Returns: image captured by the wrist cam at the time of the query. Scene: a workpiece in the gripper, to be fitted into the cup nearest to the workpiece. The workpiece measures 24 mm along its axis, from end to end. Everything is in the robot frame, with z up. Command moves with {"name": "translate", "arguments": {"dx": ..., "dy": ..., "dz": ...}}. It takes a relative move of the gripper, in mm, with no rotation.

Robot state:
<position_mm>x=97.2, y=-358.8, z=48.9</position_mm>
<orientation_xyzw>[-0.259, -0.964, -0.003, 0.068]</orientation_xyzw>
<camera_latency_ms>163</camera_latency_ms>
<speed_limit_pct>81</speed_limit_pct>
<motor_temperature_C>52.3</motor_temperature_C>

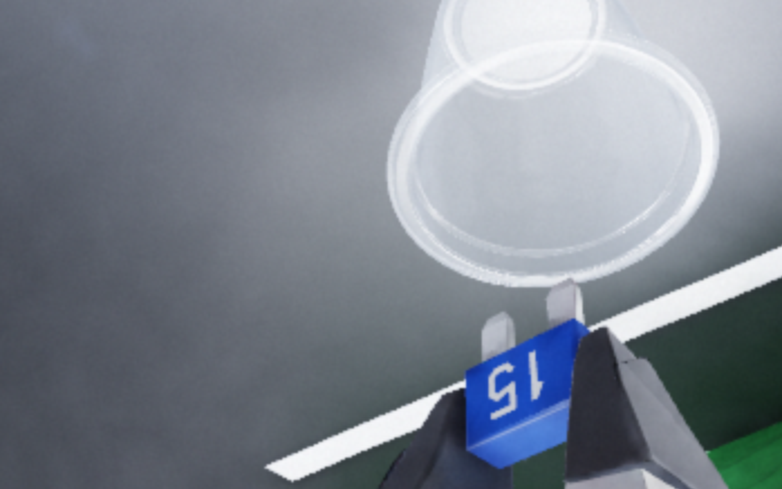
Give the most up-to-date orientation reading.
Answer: [-0.259, -0.964, -0.003, 0.068]
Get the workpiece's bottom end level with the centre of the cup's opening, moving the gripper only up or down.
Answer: {"name": "translate", "arguments": {"dx": 0.0, "dy": 0.0, "dz": -0.6}}
